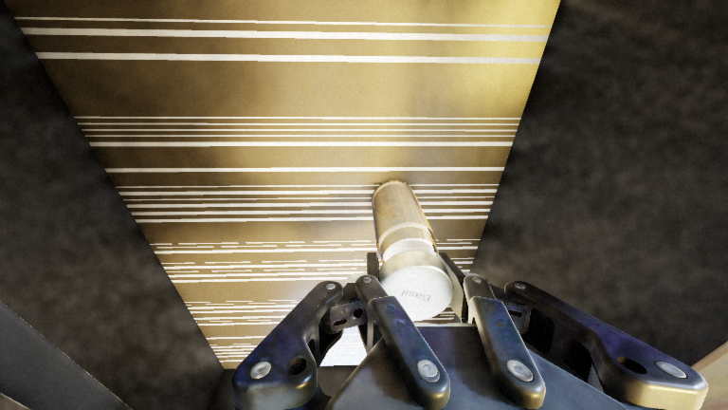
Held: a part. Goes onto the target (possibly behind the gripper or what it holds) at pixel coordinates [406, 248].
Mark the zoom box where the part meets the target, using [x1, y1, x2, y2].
[350, 190, 470, 310]
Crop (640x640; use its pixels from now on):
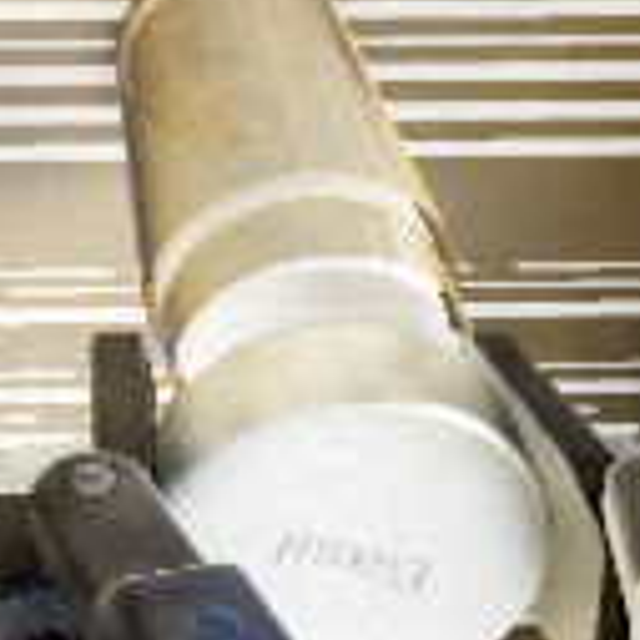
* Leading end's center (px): (328, 471)
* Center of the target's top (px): (303, 313)
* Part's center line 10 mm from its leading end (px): (345, 535)
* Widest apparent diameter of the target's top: 311 px
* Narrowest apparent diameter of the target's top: 233 px
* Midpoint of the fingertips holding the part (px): (294, 389)
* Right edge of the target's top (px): (458, 274)
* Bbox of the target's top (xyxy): [149, 186, 458, 424]
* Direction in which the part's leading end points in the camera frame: [0.00, -0.42, 0.91]
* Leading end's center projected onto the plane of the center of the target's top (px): (287, 318)
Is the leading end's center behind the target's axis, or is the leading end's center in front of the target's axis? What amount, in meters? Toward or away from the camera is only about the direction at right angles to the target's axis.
0.000 m
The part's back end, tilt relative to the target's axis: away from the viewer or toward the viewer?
Toward
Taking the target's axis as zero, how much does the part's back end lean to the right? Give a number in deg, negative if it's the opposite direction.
0
